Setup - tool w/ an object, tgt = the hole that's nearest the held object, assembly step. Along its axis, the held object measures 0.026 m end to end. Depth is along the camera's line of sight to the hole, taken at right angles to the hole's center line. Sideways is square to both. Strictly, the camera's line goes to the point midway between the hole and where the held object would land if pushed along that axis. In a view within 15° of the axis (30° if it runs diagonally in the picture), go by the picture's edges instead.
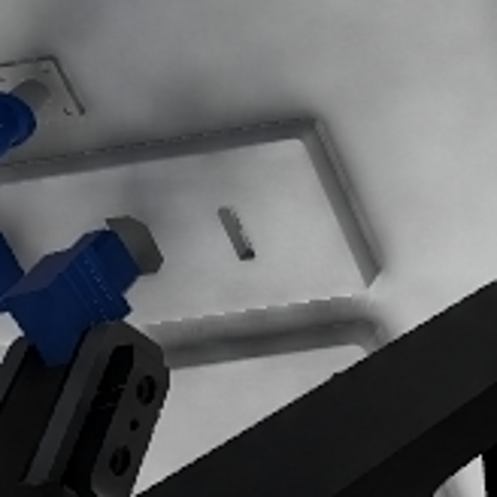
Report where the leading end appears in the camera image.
(114, 255)
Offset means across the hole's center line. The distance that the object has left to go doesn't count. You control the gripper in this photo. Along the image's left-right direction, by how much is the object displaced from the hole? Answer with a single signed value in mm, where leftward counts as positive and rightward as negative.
+2.3 mm
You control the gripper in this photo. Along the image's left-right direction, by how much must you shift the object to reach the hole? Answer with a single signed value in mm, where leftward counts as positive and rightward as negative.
-2.3 mm
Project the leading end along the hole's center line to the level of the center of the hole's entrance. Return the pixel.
(134, 234)
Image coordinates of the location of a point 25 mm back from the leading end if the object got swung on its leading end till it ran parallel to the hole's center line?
(48, 326)
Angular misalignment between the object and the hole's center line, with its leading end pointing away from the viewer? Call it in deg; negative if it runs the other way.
1
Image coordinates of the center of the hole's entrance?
(136, 245)
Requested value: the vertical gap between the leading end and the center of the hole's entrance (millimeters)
8.3 mm
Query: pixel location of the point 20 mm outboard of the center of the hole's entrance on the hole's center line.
(87, 299)
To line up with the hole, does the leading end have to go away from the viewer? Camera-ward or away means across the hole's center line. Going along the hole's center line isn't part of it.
Yes
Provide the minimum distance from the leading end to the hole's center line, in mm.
3.7 mm
